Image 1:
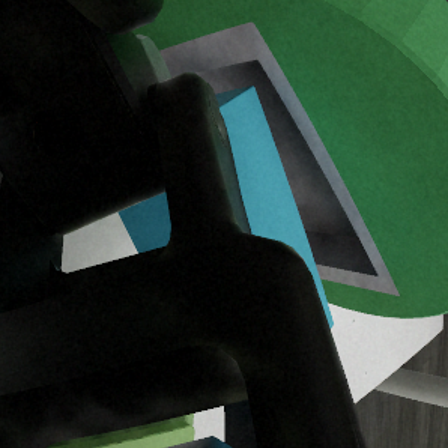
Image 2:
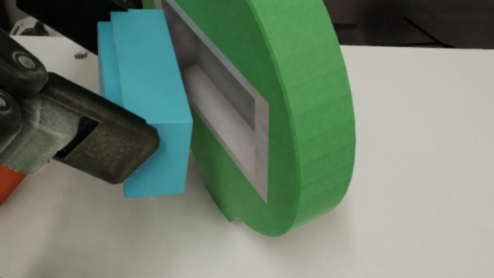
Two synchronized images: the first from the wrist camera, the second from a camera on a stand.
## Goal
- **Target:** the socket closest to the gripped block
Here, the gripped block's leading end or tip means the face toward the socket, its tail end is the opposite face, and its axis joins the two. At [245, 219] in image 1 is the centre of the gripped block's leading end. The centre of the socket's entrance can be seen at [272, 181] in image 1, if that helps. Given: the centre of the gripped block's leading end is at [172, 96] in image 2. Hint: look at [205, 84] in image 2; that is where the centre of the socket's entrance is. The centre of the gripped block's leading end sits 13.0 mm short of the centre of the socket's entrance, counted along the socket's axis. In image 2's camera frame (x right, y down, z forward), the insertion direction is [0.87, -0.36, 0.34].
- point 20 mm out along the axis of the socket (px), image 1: [229, 240]
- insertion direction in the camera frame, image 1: [0.56, -0.73, 0.38]
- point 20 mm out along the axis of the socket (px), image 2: [154, 103]
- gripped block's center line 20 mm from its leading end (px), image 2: [114, 97]
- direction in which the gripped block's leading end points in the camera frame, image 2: [0.96, -0.05, 0.29]
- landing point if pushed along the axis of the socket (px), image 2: [206, 83]
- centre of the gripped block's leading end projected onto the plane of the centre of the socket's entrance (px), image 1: [273, 182]
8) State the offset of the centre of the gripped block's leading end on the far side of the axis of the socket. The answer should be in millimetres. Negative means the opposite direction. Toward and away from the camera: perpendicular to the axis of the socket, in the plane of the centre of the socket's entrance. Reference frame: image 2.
0
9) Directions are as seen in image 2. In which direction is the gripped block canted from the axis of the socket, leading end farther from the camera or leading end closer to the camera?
closer
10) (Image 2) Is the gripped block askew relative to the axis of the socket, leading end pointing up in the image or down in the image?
down
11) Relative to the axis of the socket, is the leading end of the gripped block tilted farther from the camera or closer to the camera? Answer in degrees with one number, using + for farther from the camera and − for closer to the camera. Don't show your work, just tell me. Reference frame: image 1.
18.1
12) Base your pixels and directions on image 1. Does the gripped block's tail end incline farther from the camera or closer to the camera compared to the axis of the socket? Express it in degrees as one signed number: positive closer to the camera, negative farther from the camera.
18.1
